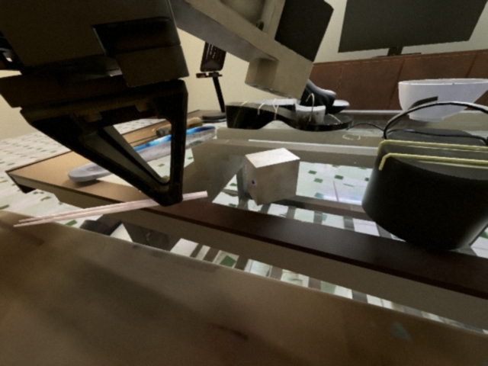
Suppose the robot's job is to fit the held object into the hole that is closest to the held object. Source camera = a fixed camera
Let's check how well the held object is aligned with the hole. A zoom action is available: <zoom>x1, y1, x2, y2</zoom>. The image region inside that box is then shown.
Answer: <zoom>160, 140, 260, 240</zoom>
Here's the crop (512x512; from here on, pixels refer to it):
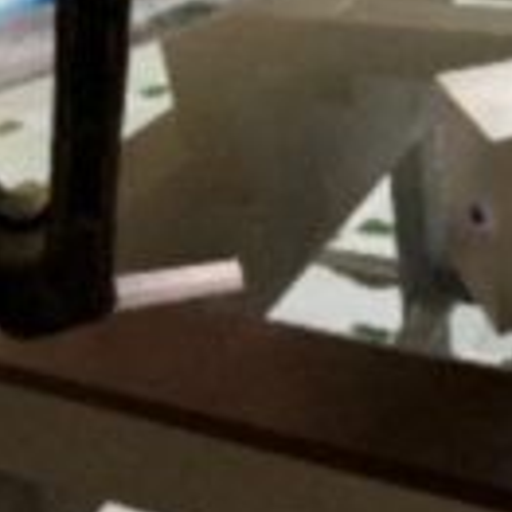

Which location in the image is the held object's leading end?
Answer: (240, 274)

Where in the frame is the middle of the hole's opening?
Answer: (478, 220)

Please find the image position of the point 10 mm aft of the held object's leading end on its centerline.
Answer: (172, 285)

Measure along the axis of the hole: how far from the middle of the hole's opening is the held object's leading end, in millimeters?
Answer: 37.4 mm

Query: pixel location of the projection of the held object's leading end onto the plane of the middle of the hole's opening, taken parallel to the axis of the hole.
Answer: (473, 221)

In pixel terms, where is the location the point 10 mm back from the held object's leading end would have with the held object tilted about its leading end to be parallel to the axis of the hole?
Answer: (173, 289)
